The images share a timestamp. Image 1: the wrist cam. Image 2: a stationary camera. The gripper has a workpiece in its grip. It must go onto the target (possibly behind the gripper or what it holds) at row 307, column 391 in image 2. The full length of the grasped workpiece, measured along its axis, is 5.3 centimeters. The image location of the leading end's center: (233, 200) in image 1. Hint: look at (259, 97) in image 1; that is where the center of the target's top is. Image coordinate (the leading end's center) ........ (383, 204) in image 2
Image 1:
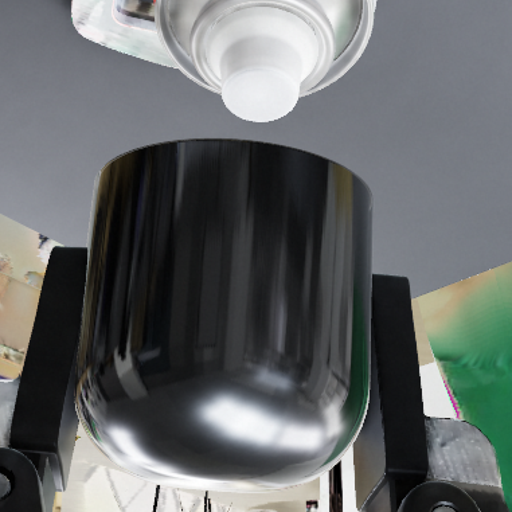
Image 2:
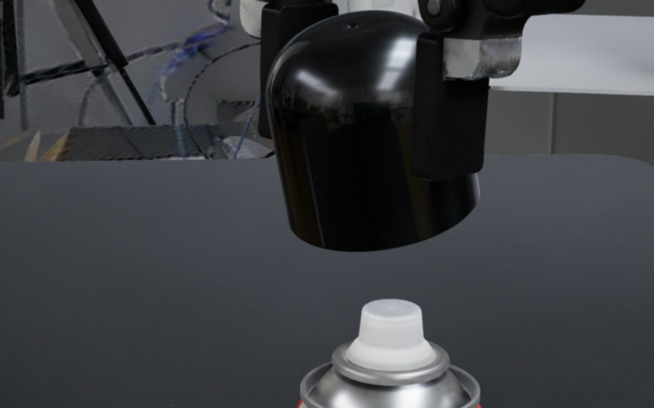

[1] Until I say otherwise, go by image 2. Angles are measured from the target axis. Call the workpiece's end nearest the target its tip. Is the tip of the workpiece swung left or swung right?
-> It's swung right.
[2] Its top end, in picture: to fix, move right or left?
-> right
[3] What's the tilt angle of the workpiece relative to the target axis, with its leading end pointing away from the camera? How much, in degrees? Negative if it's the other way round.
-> 11
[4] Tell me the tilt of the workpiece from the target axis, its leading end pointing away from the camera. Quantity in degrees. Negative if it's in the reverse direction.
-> 11
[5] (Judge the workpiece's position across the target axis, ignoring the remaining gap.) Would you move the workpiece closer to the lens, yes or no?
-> Yes
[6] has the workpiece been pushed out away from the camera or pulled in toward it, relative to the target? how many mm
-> pushed out away from the camera, 3 mm
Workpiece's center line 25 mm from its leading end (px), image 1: (223, 328)
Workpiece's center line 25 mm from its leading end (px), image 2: (368, 122)
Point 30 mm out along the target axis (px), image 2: (393, 202)
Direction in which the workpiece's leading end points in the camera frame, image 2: [0.17, 0.88, 0.44]
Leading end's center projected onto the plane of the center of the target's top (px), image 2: (381, 303)
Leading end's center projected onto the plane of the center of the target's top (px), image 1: (240, 93)
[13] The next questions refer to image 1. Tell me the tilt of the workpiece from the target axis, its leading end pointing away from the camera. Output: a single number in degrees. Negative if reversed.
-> -15
